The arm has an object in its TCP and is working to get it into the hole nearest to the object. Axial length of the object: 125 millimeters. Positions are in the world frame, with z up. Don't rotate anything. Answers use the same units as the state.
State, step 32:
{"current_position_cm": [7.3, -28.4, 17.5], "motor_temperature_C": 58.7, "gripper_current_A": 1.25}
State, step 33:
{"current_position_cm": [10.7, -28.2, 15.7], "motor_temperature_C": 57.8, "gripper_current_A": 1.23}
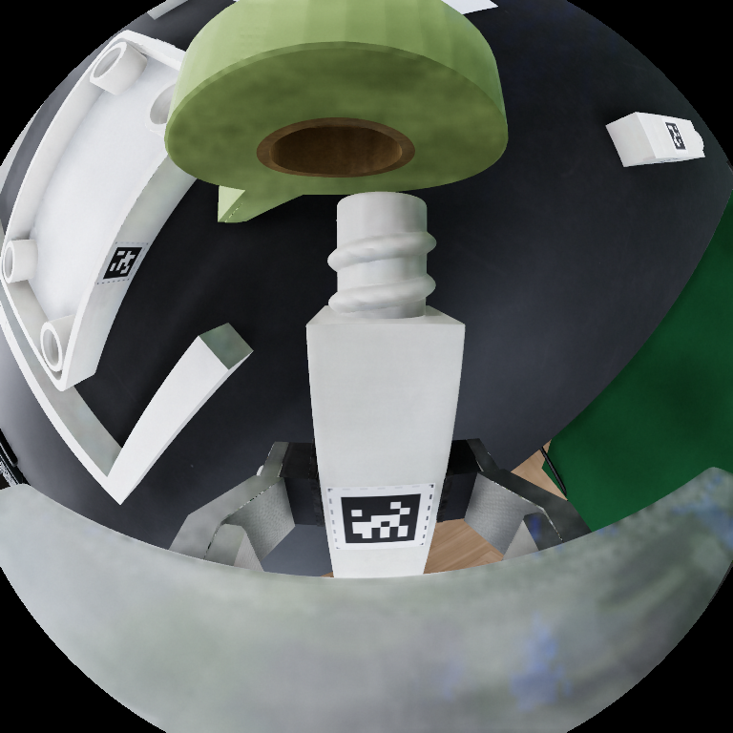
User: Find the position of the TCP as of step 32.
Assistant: [7.3, -28.4, 17.5]

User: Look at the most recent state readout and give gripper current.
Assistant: 1.23 A
